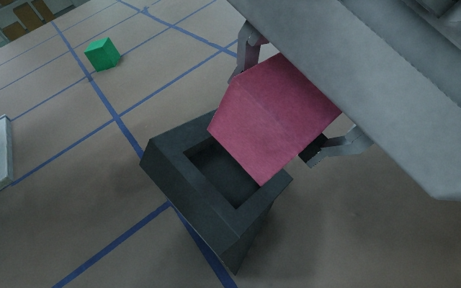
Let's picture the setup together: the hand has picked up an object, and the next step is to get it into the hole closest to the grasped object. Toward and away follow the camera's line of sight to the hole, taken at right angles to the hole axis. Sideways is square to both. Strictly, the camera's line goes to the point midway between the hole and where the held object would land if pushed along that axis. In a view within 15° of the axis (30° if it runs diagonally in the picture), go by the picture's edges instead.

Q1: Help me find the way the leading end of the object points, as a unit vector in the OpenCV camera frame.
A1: [-0.32, 0.49, 0.81]

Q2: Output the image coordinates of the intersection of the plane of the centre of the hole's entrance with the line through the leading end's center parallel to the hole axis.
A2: (237, 163)

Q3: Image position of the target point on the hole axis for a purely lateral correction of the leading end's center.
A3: (251, 139)

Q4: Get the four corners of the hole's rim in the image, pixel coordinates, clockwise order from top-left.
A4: (182, 152), (228, 126), (274, 174), (236, 211)

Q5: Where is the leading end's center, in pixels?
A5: (257, 139)

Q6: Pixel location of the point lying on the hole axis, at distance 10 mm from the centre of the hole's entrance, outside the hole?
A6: (237, 157)

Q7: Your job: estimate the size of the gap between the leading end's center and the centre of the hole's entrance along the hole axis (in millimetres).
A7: 35 mm

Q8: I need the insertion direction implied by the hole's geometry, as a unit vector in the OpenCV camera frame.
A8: [-0.45, 0.60, 0.66]

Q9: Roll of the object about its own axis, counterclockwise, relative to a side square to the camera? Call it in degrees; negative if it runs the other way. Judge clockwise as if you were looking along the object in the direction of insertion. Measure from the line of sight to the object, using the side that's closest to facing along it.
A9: -10.5

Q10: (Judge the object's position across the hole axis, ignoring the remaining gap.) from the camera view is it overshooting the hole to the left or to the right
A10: to the right

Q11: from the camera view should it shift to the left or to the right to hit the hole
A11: to the left

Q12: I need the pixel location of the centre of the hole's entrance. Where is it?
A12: (231, 163)

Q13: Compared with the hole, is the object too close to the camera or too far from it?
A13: Too far

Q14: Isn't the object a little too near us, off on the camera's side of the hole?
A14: No

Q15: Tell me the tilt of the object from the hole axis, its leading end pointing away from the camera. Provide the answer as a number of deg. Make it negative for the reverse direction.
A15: 12.7

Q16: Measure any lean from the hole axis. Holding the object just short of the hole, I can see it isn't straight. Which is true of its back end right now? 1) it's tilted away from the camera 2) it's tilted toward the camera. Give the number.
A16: 2
